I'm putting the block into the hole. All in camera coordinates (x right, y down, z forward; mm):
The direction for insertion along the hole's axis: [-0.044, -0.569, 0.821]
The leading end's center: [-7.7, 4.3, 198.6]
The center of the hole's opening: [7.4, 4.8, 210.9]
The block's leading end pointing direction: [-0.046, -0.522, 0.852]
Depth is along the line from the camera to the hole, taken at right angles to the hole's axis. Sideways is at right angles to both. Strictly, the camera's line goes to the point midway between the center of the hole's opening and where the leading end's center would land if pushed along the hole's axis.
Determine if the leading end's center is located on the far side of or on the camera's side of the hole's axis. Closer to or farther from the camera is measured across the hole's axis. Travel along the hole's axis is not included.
Camera's side

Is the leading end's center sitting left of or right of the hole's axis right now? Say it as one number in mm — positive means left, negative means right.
15.1

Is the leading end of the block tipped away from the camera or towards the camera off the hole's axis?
Away
